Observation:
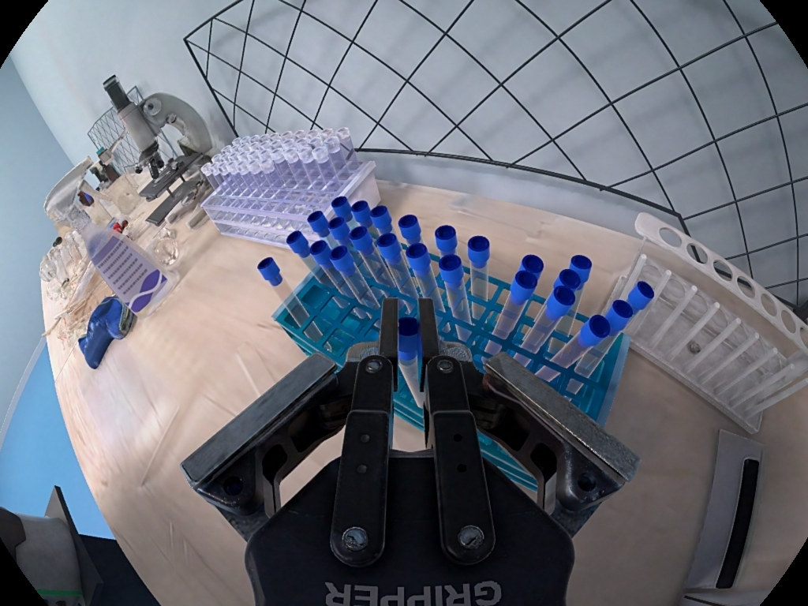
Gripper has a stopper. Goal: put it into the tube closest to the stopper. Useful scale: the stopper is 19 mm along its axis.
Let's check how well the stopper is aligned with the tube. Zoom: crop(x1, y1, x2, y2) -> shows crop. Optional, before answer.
crop(360, 290, 460, 390)
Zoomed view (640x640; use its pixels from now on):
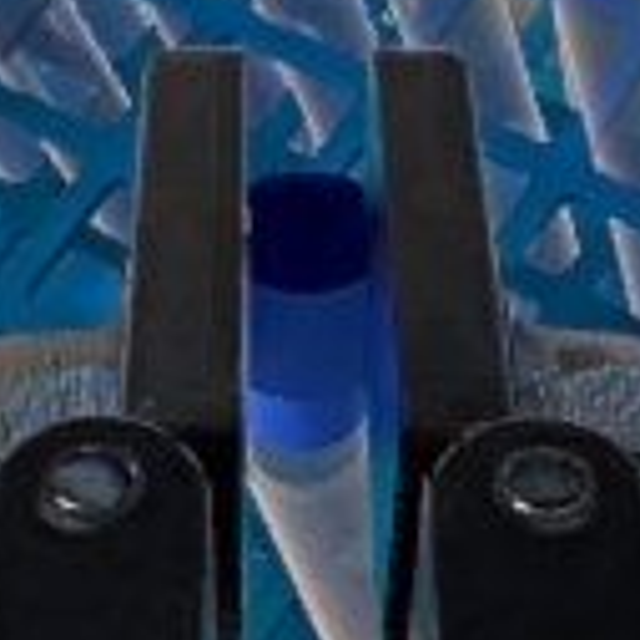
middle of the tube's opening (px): (305, 428)
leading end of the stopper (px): (303, 410)
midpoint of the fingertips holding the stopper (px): (304, 153)
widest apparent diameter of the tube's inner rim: 125 px
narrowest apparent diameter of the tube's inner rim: 111 px
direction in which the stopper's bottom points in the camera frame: [0.00, 0.79, 0.61]
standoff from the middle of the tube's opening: 4 mm
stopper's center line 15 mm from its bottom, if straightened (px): (269, 320)
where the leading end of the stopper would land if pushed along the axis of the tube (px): (311, 431)
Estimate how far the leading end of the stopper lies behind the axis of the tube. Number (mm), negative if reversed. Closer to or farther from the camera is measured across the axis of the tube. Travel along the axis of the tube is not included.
0
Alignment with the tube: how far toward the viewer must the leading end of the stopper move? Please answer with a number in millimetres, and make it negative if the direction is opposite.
0
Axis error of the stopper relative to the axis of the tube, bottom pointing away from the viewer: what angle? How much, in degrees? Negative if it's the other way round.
-14
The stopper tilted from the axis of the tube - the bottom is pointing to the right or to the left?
left
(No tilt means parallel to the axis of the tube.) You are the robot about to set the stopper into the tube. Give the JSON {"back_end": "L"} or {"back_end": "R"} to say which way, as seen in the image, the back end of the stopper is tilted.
{"back_end": "R"}
